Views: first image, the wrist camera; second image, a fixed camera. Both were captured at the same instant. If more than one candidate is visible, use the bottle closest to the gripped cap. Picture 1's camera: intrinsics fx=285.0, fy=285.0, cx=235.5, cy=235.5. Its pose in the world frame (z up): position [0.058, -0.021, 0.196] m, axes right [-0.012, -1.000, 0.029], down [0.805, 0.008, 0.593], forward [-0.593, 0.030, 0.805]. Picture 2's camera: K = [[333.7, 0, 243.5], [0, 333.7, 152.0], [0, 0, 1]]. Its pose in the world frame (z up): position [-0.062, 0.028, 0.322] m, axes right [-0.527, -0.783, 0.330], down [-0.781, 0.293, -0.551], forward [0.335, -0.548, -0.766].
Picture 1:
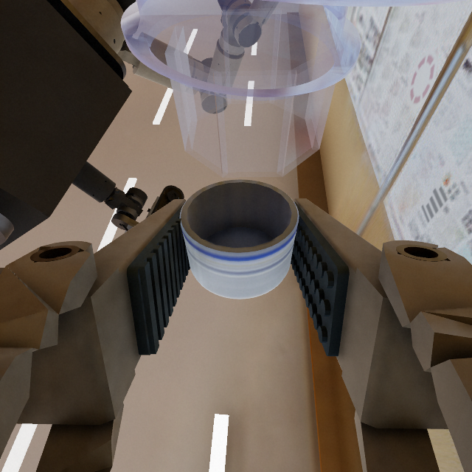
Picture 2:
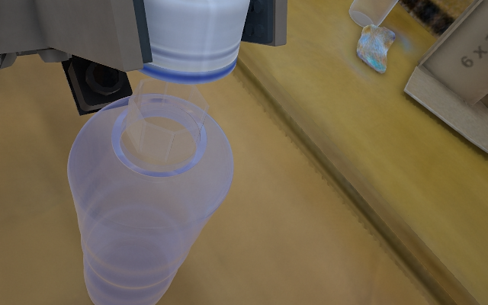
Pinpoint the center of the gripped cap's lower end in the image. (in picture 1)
[239, 210]
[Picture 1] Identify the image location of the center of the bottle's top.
[251, 133]
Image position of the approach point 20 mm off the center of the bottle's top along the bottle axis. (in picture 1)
[250, 200]
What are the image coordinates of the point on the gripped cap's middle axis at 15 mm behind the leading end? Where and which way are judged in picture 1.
[239, 247]
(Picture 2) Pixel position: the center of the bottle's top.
[171, 103]
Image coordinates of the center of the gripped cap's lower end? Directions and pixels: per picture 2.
[179, 50]
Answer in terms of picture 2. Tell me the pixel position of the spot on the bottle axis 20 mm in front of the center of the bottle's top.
[181, 60]
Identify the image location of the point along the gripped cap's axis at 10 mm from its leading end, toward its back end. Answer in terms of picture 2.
[182, 16]
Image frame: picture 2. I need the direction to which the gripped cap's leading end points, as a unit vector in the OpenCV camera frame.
[-0.23, 0.68, 0.69]
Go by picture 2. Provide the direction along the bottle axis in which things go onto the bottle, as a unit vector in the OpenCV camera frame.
[-0.33, 0.55, 0.77]
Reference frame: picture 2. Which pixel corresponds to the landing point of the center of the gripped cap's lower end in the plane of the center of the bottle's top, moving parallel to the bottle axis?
[165, 108]
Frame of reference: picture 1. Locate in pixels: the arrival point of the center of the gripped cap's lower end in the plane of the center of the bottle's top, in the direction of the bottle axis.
[236, 128]
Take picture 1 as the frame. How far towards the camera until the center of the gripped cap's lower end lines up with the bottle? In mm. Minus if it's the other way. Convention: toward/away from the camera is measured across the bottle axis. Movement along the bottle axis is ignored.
1.9
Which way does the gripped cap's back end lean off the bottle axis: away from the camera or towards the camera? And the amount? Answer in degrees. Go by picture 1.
11 degrees towards
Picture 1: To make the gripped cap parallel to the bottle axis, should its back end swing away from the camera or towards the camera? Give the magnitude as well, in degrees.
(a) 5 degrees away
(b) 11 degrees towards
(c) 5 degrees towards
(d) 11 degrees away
d
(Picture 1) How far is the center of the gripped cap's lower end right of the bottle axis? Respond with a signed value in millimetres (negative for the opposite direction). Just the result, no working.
-3.2
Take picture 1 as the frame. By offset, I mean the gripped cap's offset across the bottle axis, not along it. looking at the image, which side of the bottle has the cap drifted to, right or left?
left
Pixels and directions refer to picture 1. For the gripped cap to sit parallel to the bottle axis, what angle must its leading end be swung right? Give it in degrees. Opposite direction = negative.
0
